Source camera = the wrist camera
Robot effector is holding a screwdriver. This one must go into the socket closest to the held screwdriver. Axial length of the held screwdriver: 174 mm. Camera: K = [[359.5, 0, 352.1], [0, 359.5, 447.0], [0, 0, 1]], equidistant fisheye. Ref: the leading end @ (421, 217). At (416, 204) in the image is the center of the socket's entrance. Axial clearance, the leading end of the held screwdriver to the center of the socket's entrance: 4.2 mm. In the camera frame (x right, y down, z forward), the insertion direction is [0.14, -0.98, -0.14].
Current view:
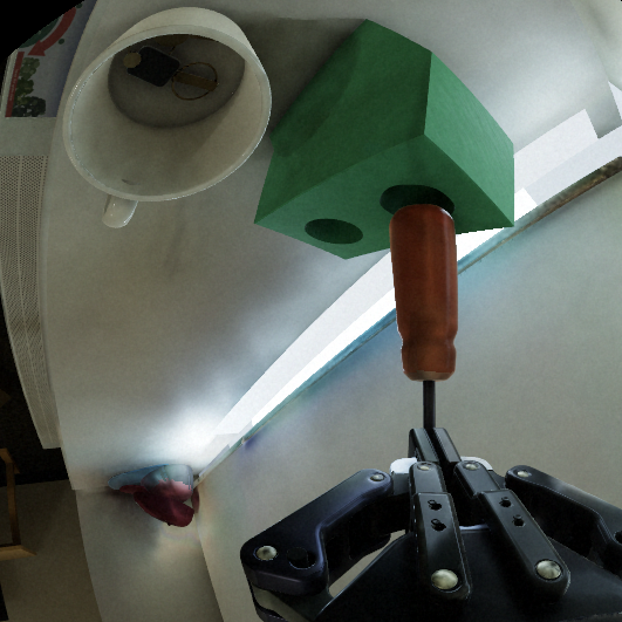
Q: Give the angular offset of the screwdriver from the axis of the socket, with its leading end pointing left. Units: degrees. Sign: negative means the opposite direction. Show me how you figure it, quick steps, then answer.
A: Leading end at (421, 217)
50 mm back along its center line: (426, 305)
If it were straight, that would be at (410, 305)
The difference has a component of 16.5 px right
At about 2.08 px/mm, that's 16.5 / 2.08 = 7.9 mm
Its rear end leans asin(7.9 / 50) = 9° that way, so its leading end points left
=> 9
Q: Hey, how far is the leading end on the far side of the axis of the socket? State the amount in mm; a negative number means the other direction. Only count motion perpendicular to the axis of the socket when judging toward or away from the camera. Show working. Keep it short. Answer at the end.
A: Leading end at (421, 217), socket at (416, 204)
Gap along the axis ≈ 4.2 mm
Pushed straight in, it lands at (421, 210)
Its miss has a component of 5.3 px to the far side
Scale that way ≈ 0.95 px/mm
Offset = 5.3 / 0.95 = 5.6 mm
=> 5.6
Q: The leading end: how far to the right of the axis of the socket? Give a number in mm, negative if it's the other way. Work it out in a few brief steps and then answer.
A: Leading end at (421, 217), socket at (416, 204)
Gap along the axis ≈ 4.2 mm
Pushed straight in, it lands at (421, 210)
Its miss has a component of 5.6 px right
Scale that way ≈ 1.97 px/mm
Offset = 5.6 / 1.97 = 2.8 mm
=> 2.8
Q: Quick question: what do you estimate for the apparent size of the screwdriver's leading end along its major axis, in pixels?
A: 60 px
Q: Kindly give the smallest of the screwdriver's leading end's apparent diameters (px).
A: 28 px
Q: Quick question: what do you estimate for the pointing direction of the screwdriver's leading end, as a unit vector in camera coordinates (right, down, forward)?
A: [-0.01, -0.99, -0.11]
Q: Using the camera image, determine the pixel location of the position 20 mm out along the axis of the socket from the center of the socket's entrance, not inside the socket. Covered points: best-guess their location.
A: (412, 237)
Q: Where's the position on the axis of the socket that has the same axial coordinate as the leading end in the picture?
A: (416, 211)
